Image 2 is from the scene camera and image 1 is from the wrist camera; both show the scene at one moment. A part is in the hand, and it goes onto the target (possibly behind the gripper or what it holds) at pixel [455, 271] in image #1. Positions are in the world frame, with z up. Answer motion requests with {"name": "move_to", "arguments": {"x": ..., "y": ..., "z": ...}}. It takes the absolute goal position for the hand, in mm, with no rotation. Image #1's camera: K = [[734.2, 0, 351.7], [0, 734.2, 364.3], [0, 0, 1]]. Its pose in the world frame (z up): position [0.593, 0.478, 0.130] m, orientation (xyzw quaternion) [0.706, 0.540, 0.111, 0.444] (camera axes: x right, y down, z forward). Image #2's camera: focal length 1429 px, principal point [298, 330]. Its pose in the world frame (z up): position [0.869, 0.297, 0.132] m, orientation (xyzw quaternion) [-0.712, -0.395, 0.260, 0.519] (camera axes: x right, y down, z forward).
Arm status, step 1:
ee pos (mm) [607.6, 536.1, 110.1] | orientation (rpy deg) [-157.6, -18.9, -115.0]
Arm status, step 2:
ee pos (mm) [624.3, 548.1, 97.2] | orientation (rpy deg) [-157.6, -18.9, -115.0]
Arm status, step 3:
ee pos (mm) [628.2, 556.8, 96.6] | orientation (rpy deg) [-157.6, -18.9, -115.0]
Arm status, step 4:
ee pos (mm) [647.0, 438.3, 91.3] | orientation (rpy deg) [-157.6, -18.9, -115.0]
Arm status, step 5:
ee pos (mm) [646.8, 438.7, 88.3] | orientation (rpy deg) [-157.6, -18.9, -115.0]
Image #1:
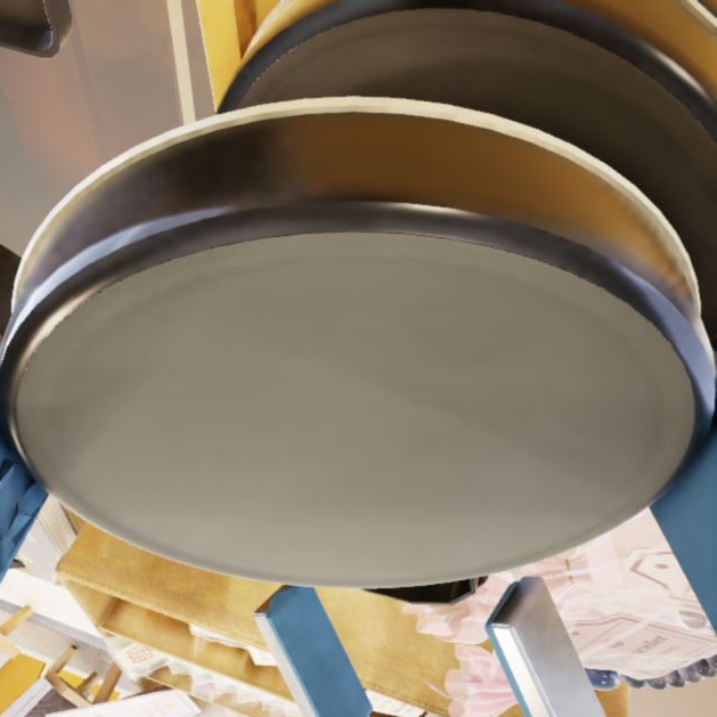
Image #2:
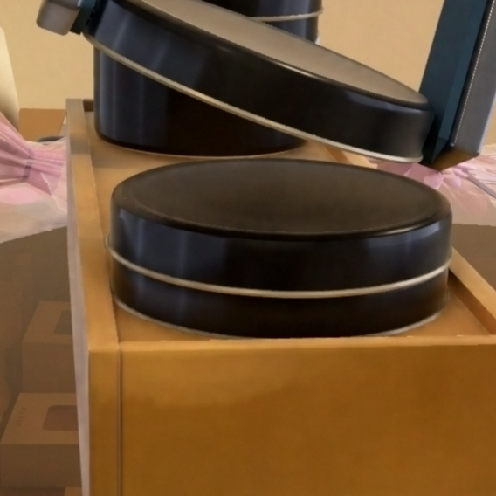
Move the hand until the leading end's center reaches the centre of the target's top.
{"name": "move_to", "arguments": {"x": 648.8, "y": 444.5, "z": 69.5}}
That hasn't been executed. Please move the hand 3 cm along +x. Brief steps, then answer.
Now at [646.8, 438.7, 88.3]
Move by [30.0, 0.0, 0.0]
x: 646.8 + 30.0 = 676.8
y: 438.7 + 0.0 = 438.7
z: 88.3 + 0.0 = 88.3
Answer: {"name": "move_to", "arguments": {"x": 676.8, "y": 438.7, "z": 88.3}}
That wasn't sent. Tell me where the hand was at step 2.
[624.3, 548.1, 97.2]
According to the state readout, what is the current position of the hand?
[646.8, 438.7, 88.3]
